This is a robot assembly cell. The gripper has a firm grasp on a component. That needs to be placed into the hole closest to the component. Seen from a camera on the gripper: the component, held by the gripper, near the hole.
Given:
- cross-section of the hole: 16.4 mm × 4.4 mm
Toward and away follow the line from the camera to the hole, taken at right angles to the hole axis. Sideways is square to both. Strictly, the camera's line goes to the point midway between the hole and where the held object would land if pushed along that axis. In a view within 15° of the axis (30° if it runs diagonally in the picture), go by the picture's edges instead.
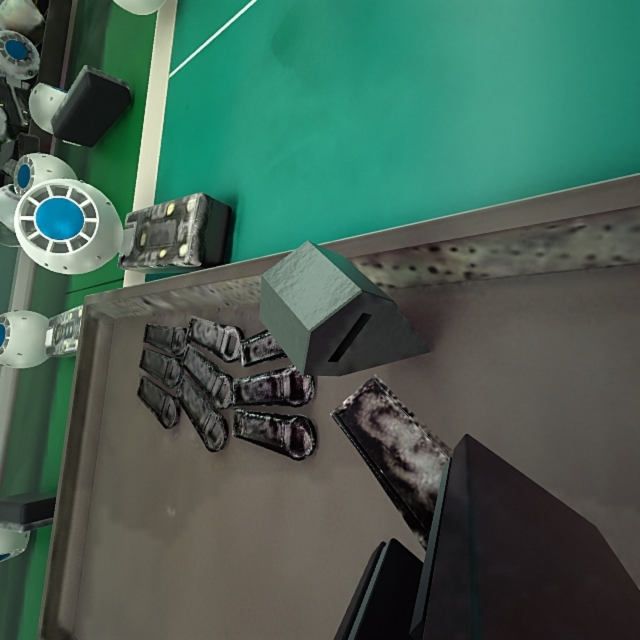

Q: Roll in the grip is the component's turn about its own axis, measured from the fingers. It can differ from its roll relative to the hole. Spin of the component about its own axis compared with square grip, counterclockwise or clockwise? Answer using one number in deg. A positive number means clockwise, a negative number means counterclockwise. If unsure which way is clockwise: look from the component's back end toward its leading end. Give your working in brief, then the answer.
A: Across its leading end, its midline runs from (331, 415) to (376, 374)
Square in the fingers, that would run from (336, 416) to (371, 372)
So it's rolled about 23° clockwise
So: 23

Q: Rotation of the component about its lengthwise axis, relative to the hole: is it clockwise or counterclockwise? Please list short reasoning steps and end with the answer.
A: Across its leading end, its midline runs from (331, 415) to (376, 374)
Matched to the hole, that would run from (337, 416) to (371, 372)
So it's rolled about 25° clockwise
So: clockwise
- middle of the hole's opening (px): (349, 338)
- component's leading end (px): (354, 394)
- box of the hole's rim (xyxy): [327, 312, 372, 362]
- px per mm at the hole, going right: 3.8
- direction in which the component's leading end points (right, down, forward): [-0.56, -0.60, 0.57]
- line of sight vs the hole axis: 60 degrees

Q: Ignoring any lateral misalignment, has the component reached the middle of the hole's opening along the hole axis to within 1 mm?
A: no
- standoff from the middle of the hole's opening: 12.7 mm
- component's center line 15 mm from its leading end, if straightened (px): (395, 444)
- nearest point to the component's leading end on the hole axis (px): (381, 371)
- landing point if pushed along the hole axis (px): (324, 359)
